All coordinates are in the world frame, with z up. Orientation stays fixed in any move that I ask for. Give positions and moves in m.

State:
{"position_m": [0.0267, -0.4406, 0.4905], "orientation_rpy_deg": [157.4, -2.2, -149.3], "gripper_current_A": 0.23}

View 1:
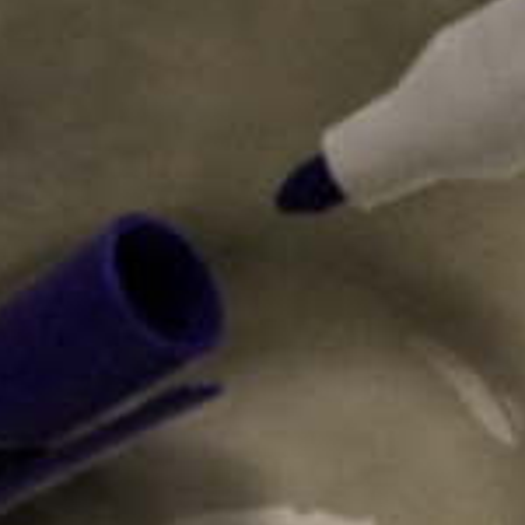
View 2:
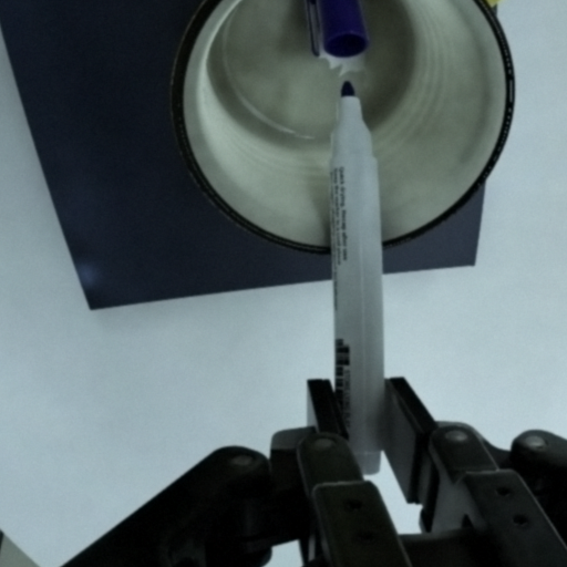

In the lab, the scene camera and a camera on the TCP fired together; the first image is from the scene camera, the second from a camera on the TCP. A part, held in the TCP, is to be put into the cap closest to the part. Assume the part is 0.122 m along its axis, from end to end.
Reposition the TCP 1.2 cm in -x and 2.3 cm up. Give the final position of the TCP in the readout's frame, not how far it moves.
[0.0147, -0.4406, 0.5135]
